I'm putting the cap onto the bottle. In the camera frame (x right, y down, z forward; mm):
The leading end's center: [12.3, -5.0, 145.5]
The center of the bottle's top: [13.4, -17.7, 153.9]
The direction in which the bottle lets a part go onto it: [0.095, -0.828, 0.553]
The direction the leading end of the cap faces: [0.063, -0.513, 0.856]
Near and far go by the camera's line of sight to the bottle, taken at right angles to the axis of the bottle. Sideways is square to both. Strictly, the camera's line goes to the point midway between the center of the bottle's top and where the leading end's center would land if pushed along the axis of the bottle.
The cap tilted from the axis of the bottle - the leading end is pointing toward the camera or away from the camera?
Away
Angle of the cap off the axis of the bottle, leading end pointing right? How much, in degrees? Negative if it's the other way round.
-2
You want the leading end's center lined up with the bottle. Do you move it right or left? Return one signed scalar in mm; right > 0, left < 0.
-0.3
